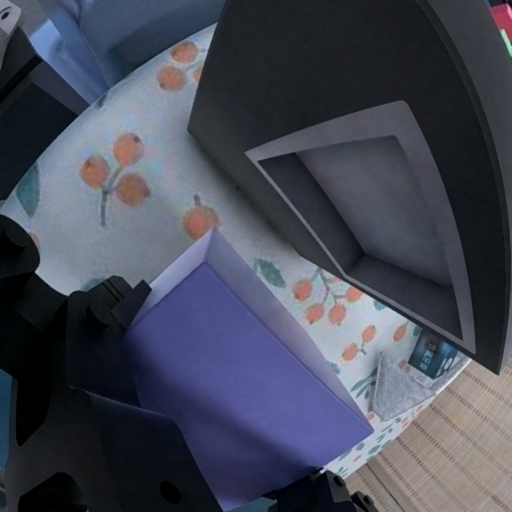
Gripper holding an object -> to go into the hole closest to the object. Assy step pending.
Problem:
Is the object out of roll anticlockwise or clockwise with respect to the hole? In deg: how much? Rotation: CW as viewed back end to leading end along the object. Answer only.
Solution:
10° anticlockwise
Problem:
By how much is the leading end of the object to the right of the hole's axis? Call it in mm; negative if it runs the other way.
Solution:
-2
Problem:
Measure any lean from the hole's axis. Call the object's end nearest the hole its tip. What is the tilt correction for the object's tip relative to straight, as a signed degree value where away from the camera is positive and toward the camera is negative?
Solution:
+2°
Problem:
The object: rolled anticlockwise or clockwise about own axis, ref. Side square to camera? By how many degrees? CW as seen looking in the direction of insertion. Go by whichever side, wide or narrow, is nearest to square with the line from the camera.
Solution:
27° clockwise
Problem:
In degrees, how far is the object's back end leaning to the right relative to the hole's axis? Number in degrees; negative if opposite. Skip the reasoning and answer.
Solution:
-5
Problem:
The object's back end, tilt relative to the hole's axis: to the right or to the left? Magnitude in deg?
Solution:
5° left
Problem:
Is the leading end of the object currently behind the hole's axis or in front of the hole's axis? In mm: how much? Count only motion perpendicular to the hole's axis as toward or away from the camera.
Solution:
1 mm behind
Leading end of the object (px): [283, 314]
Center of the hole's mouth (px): [359, 240]
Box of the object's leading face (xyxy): [203, 225, 376, 431]
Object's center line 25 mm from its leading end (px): [227, 358]
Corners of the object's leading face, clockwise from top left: [214, 225], [308, 332], [376, 431], [203, 256]
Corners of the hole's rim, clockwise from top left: [256, 161], [394, 132], [463, 341], [346, 274]
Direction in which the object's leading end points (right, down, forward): [0.76, -0.65, -0.02]
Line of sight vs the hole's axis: 70°
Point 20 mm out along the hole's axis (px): [321, 282]
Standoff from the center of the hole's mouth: 37 mm
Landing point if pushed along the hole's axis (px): [355, 238]
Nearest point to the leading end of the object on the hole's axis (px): [286, 318]
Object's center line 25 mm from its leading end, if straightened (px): [231, 363]
